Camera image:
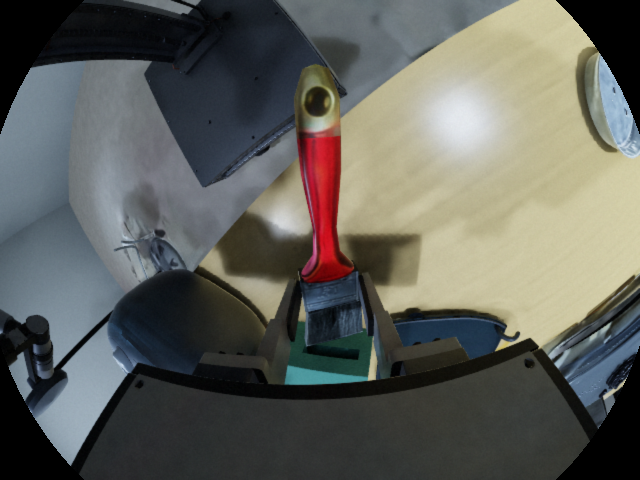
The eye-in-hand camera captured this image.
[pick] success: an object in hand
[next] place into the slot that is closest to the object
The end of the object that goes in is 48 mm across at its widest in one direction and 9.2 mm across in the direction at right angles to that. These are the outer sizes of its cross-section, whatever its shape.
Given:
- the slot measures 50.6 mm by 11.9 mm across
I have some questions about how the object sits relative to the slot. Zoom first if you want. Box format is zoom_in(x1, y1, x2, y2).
zoom_in(150, 130, 480, 460)
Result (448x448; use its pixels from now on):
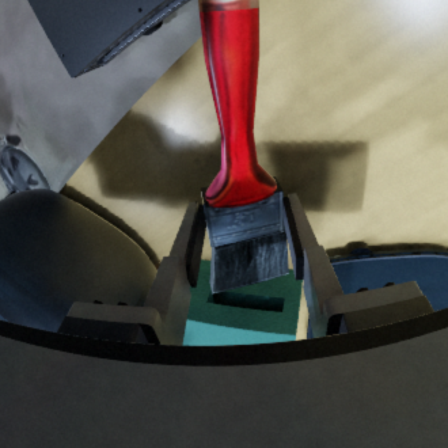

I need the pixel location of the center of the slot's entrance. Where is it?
(245, 301)

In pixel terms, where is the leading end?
(249, 279)

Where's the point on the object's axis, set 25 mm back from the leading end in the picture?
(247, 254)

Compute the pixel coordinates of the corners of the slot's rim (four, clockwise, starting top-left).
(211, 289), (284, 298), (282, 312), (206, 302)

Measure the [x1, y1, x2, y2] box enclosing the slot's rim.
[206, 289, 284, 312]

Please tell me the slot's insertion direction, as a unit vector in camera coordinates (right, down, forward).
[0.08, 0.89, 0.45]

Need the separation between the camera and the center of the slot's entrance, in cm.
21.6 cm

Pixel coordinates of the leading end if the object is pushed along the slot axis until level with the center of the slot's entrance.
(251, 300)

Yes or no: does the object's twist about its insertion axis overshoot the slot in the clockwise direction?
No

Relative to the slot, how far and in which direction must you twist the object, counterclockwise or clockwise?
Twist it 27° clockwise.

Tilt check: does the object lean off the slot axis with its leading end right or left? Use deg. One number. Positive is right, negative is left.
1

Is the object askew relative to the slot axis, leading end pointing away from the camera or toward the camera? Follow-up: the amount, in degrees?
Away, 5°

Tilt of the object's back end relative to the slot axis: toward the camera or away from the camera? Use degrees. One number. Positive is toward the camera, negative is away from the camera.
5
